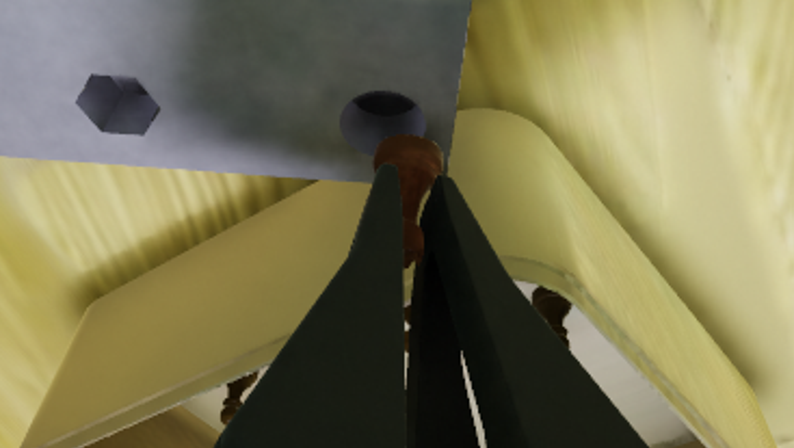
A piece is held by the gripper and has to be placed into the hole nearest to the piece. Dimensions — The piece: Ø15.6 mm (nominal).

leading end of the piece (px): [408, 154]
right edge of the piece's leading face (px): [443, 157]
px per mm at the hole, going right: 4.4

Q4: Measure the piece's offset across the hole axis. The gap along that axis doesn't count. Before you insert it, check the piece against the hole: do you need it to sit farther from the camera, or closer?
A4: Closer

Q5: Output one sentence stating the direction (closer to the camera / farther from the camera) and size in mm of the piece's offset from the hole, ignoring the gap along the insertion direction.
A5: The piece is 3.8 mm farther from the camera.
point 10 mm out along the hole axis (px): [380, 155]
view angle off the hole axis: 41°

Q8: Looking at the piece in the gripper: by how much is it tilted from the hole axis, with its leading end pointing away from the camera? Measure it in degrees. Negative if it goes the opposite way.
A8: -12

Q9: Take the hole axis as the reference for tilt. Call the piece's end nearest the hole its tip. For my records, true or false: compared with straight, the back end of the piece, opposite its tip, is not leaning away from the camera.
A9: False
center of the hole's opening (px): [382, 125]

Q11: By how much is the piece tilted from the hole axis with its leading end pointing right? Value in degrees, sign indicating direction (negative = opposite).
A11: 3

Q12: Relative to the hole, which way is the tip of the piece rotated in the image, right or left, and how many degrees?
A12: Right, 3 degrees
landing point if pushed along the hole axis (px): [408, 139]
